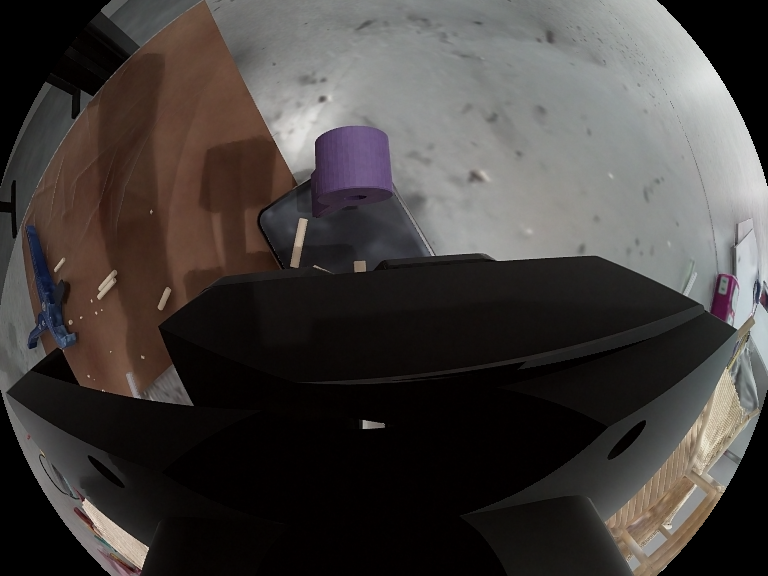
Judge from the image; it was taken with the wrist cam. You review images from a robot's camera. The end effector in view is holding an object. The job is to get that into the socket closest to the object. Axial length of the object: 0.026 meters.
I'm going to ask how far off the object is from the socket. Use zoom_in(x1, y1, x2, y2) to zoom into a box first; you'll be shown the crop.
zoom_in(310, 180, 430, 300)
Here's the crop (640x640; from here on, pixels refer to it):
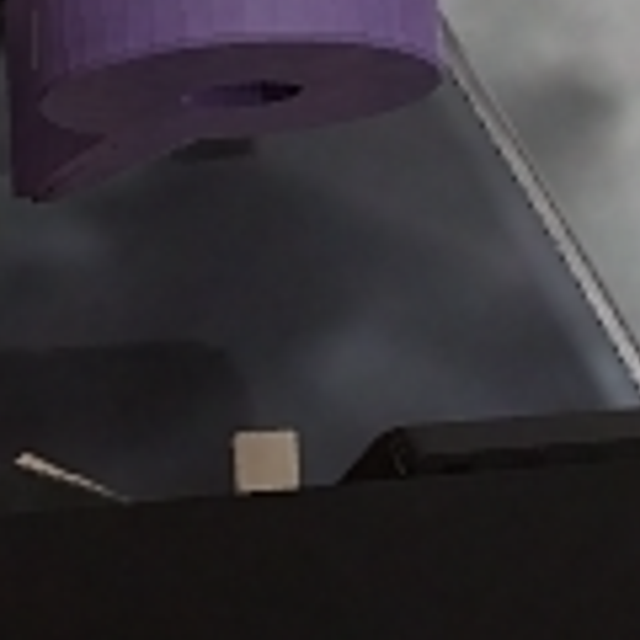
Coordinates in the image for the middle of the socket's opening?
[241, 95]
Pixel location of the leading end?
[263, 432]
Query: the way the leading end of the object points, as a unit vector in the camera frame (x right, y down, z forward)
[-0.08, -0.99, -0.10]
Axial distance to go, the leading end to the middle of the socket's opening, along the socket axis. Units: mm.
26.1 mm
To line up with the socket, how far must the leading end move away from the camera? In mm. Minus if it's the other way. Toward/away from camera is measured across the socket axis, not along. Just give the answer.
-1.6
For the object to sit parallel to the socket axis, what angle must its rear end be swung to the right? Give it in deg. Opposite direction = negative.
0
